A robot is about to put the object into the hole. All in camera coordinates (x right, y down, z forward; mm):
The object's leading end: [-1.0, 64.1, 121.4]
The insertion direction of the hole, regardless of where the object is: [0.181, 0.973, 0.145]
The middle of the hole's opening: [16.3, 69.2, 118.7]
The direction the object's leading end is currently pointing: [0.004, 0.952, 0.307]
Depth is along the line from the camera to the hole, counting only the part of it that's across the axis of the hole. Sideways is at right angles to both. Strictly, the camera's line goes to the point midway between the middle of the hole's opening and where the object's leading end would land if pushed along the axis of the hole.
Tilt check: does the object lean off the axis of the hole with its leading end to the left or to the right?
Left
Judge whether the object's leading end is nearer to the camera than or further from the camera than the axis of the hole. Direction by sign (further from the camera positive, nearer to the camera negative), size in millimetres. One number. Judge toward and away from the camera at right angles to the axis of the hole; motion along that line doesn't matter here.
+4.6
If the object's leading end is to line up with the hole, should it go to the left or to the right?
Right
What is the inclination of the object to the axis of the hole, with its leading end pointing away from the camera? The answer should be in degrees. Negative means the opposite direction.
+10
